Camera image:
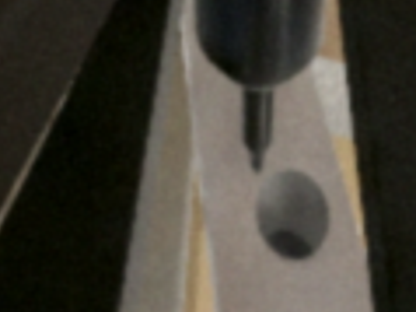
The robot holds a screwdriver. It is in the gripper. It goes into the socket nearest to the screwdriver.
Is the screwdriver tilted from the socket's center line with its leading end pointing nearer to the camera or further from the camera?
nearer
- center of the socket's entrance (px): [292, 212]
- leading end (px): [257, 171]
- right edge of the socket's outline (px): [329, 219]
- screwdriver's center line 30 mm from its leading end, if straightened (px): [260, 81]
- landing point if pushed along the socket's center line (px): [255, 211]
